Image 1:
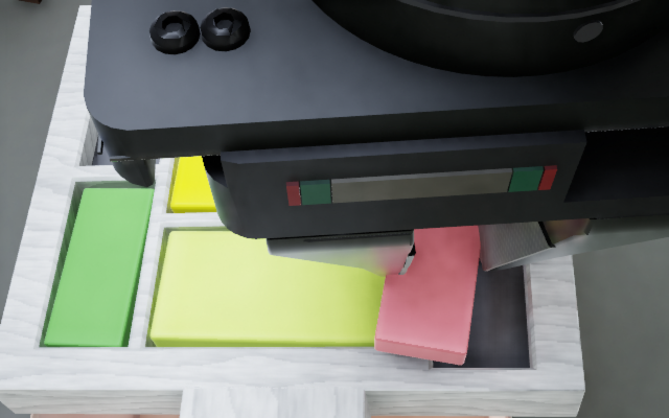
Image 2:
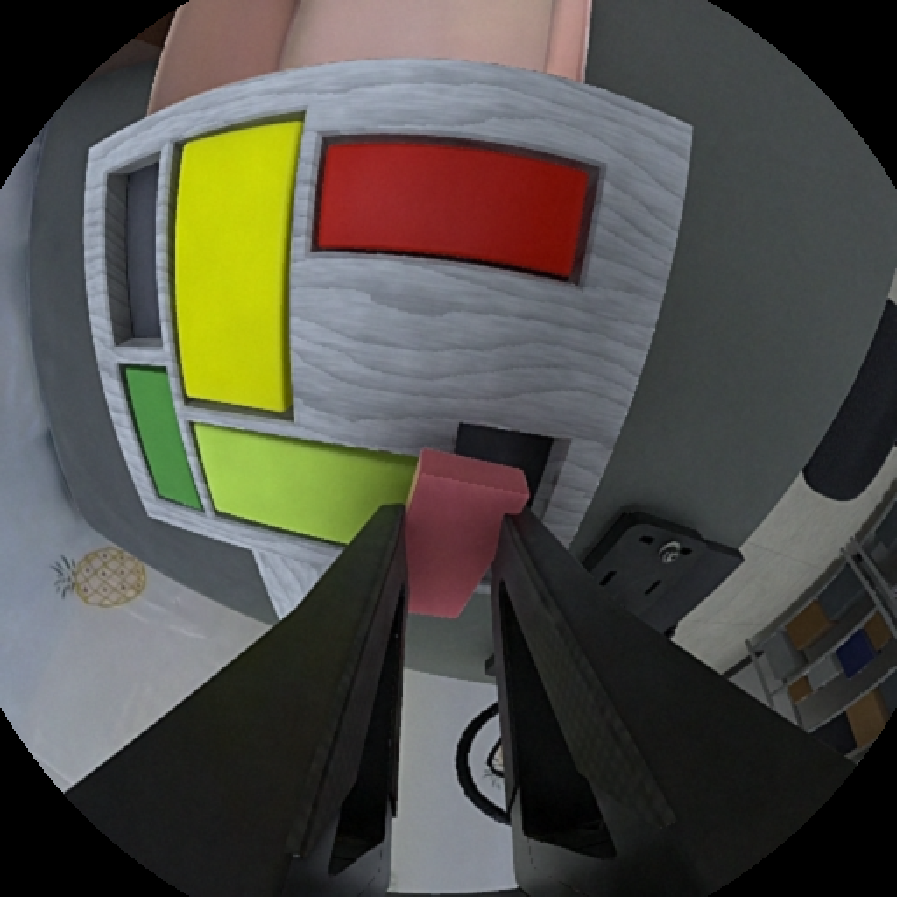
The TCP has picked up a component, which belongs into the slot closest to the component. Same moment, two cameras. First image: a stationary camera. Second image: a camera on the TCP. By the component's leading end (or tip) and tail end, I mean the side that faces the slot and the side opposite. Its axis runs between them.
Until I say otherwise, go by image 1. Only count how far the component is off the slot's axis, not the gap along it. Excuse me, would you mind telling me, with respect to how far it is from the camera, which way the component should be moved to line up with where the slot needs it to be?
Farther from the camera
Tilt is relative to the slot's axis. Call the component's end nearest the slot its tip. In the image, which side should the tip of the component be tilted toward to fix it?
Right
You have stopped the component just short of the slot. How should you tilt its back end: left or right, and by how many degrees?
Left, 5°
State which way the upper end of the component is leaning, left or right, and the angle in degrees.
Right, 5 degrees
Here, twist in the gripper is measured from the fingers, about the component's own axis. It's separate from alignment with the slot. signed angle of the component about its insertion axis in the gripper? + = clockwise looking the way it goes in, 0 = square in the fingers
+14°
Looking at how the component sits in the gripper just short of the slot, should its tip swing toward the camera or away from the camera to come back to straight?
Its tip should swing 2° toward the camera.
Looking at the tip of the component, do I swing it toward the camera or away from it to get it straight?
Toward
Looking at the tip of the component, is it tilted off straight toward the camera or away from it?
Away
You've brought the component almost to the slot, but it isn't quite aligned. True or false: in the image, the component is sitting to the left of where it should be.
True
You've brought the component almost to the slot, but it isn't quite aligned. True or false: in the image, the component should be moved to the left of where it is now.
False
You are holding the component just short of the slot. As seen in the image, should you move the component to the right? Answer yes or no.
Yes
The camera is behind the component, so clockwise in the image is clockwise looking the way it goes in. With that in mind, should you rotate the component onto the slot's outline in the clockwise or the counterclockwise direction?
Rotate it in the counterclockwise direction.
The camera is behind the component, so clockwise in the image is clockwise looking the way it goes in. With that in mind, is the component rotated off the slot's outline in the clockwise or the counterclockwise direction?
It's rotated off in the clockwise direction.
